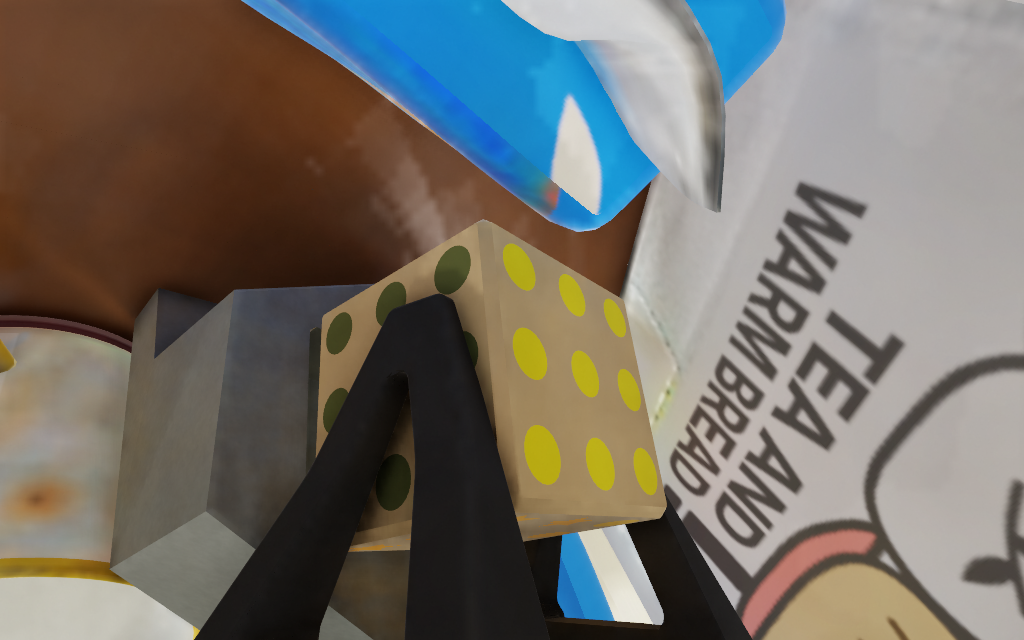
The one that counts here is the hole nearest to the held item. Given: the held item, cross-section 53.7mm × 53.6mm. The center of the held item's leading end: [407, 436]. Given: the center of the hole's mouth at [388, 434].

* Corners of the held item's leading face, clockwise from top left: [319, 314], [472, 362], [486, 546], [307, 551]
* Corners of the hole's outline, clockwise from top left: [310, 324], [443, 380], [463, 538], [304, 516]
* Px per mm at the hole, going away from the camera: 2.3
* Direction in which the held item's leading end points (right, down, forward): [-0.76, 0.35, 0.55]
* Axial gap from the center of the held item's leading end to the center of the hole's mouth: 0.019 m
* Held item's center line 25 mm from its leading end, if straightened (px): [482, 395]
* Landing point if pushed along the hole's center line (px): [356, 464]

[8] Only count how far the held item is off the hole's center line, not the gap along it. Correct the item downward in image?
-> No

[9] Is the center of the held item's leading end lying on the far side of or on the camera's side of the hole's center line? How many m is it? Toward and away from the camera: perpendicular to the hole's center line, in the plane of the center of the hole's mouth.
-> 0.017 m to the camera's side

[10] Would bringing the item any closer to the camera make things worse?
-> Yes

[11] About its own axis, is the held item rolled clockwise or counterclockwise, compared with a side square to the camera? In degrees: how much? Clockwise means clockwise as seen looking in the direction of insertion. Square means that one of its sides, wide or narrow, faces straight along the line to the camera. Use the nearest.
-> 22° clockwise

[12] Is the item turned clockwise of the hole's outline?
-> No.

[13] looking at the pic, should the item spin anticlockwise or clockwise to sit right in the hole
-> clockwise

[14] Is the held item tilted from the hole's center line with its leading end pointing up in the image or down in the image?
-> Up

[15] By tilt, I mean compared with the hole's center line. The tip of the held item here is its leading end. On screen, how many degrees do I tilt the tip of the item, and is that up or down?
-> 6°, down

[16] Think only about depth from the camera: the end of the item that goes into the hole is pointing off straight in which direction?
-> Away from the camera
